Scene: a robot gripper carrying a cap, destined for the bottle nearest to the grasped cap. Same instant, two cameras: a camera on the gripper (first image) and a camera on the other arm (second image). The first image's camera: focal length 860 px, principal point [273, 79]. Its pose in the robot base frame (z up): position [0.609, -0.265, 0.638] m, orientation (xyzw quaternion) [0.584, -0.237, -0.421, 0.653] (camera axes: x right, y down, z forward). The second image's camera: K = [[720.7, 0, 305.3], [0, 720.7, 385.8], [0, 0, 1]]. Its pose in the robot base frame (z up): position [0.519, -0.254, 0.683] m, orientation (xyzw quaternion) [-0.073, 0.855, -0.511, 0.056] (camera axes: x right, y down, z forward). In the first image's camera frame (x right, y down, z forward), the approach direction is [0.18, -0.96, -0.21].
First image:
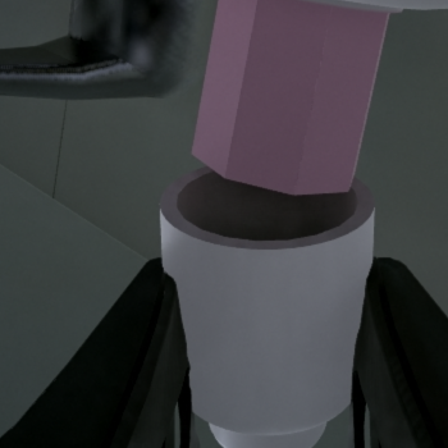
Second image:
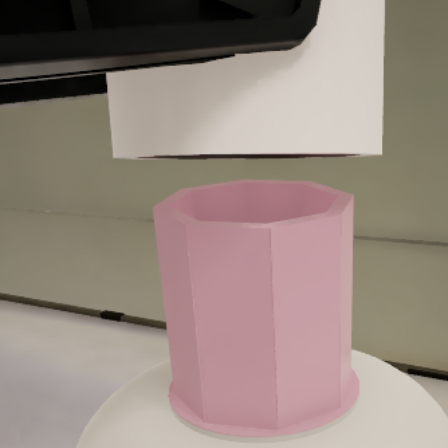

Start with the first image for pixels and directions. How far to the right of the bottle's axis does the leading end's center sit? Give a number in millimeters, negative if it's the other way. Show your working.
Leading end at [267, 198], bottle at [275, 164]
Gap along the axis ≈ 4.0 mm
Pushed straight on, it lands at [273, 164]
Its miss has a component of 1.5 px left
Scale that way ≈ 9.12 px/mm
Offset = 1.5 / 9.12 = 0.2 mm
So: -0.2
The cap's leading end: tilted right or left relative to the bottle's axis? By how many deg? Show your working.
Leading end at [267, 198]
20 mm back along its center line: [267, 354]
If it were straight, that would be at [236, 360]
The difference has a component of 30.2 px right
At about 8.61 px/mm, that's 30.2 / 8.61 = 3.5 mm
Its rear end leans asin(3.5 / 20) = 10° that way, so its leading end points left
So: left, 10°
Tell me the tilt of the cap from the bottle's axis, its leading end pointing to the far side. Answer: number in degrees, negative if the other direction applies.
-5
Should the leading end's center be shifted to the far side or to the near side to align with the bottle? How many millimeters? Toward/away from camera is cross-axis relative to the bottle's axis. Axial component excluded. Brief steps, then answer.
The first image: leading end at [267, 198], bottle at [275, 164]
The second image: leading end at [249, 156], bottle at [253, 200]
Let g be the gap along the axis, d the offset away from the first image's camera, and s the offset to the right in the first image
s ≈ -0.2 mm
In the first image it looks 3.9 mm out along the axis: 0.95 g - 0.3 d = 3.9
In the second image it looks -0.2 mm across the axis (right is positive): 0.93 d - 0.36 s = -0.2
Solving: g = 4.0 mm, d = -0.3 mm
So: far side, 0.3 mm
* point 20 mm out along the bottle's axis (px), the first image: [243, 328]
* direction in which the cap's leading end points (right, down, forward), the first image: [0.00, -0.96, -0.29]
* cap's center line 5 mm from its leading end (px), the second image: [247, 96]
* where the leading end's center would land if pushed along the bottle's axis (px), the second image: [251, 201]
